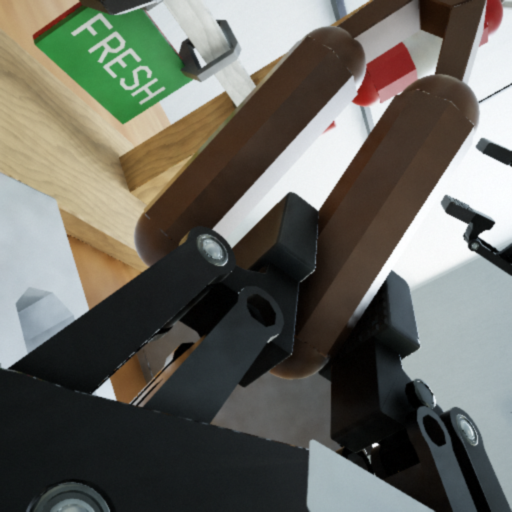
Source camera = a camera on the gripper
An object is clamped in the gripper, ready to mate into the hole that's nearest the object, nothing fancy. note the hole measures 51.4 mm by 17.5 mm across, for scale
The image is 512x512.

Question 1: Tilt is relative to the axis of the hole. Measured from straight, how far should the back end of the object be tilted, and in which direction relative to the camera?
12°, toward the camera
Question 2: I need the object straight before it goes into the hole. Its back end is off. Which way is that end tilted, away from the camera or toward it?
Away from the camera.
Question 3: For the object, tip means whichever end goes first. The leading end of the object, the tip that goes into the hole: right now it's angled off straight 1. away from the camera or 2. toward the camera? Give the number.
2
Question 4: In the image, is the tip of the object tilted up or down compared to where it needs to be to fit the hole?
down
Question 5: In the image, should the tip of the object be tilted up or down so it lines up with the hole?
up
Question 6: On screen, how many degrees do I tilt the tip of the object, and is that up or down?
24°, up
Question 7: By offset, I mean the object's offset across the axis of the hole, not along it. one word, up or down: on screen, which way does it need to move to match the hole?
down
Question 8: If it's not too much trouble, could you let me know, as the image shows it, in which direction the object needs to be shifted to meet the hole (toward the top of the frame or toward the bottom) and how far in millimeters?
Toward the bottom of the frame, 3.3 mm
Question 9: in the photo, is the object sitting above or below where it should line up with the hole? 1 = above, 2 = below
1
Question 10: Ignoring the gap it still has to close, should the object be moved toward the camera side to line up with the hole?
Yes
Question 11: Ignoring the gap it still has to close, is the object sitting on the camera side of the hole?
No
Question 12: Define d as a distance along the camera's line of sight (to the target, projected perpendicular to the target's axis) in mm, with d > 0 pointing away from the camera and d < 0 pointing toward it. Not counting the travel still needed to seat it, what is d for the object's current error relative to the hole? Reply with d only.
4.9
